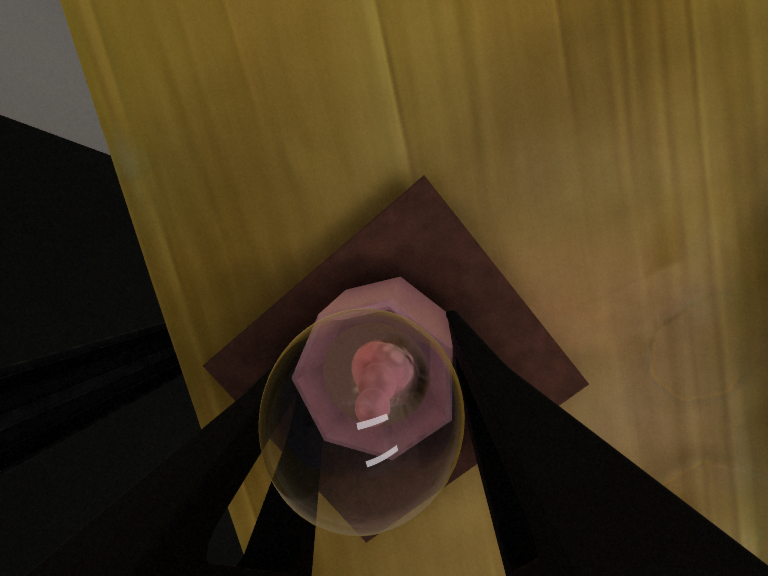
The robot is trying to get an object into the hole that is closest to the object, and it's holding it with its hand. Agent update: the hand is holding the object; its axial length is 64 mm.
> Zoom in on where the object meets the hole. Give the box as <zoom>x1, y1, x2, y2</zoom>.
<zoom>150, 206, 520, 576</zoom>
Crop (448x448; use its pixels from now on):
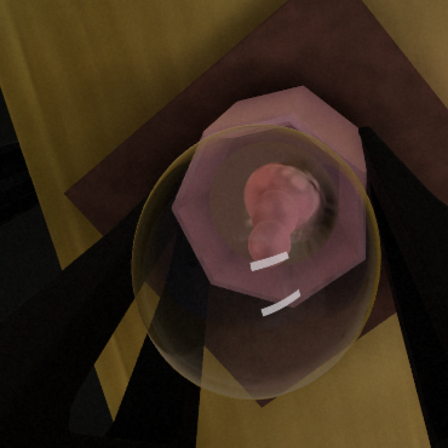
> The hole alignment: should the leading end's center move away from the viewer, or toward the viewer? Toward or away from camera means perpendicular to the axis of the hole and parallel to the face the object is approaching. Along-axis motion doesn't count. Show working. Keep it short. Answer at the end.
Leading end at (287,160), hole at (284,165)
Gap along the axis ≈ 2.4 mm
Pushed straight in, it lands at (287,158)
Its miss has a component of 7.2 px toward the viewer
Scale that way ≈ 2.96 px/mm
Offset = 7.2 / 2.96 = 2.4 mm
=> away
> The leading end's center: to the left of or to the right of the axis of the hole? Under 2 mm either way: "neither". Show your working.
Leading end at (287,160), hole at (284,165)
Gap along the axis ≈ 2.4 mm
Pushed straight in, it lands at (287,158)
Its miss has a component of 2.3 px to the right
Scale that way ≈ 3.05 px/mm
Offset = 2.3 / 3.05 = 0.8 mm
=> neither
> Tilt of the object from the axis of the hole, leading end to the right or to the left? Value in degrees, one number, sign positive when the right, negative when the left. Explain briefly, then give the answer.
Leading end at (287,160)
50 mm back along its center line: (253,253)
If it were straight, that would be at (282,256)
The difference has a component of 29.5 px to the left
At about 6.19 px/mm, that's 29.5 / 6.19 = 4.8 mm
Its tail end leans asin(4.8 / 50) = 6° that way, so its leading end points to the right
=> 6
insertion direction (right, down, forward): [0.03, -0.11, 0.99]
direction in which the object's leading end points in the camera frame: [0.12, -0.11, 0.99]
